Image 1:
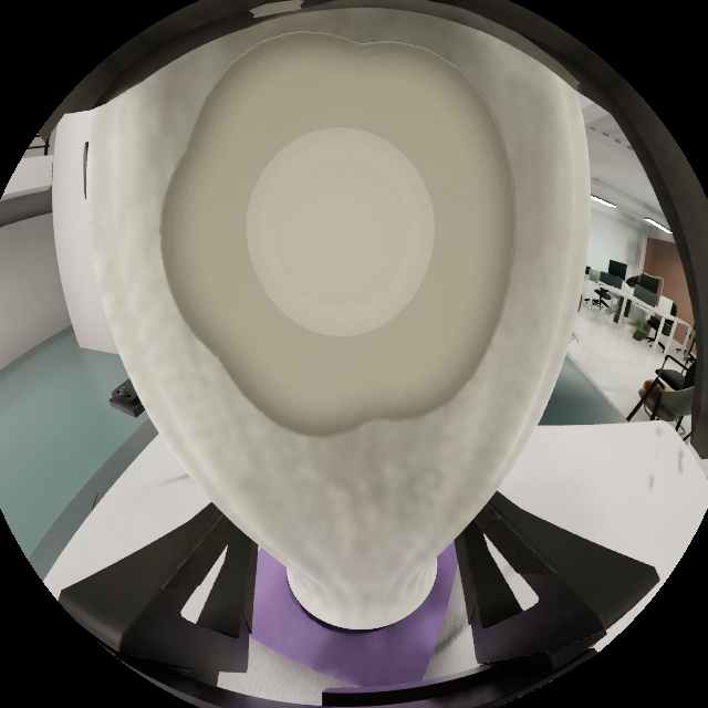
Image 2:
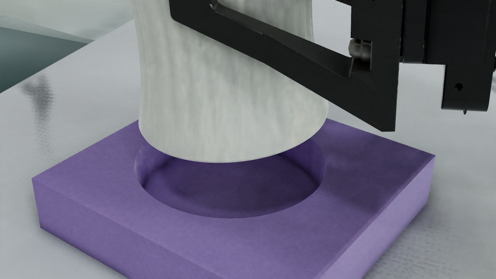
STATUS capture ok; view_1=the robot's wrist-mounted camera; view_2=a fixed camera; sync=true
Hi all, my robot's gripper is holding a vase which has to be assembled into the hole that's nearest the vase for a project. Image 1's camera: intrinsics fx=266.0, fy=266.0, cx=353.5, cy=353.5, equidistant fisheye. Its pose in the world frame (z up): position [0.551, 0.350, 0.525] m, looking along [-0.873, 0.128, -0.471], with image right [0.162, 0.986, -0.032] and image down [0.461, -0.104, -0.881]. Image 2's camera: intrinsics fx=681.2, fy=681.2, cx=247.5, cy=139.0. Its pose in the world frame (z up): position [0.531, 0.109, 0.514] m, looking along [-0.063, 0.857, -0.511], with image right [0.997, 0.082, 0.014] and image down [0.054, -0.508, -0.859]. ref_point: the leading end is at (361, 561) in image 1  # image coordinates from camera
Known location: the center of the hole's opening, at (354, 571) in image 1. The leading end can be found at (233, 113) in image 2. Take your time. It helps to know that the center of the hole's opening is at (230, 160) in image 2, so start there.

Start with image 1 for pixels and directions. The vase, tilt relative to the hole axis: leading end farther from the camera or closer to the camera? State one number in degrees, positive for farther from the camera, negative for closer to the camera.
-5
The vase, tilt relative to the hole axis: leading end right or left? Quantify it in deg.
right, 1°
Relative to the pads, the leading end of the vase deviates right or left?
right
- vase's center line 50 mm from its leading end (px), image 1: (358, 515)
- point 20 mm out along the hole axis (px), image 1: (353, 562)
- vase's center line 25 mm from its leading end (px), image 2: (228, 58)
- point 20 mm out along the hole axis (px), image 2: (230, 118)
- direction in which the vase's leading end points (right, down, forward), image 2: [0.08, 0.86, 0.50]
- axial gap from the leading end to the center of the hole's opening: 20 mm
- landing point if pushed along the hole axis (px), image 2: (233, 154)
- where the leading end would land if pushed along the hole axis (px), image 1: (361, 570)
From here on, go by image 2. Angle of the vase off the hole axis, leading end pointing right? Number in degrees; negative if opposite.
5
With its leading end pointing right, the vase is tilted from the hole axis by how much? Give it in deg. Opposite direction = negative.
5
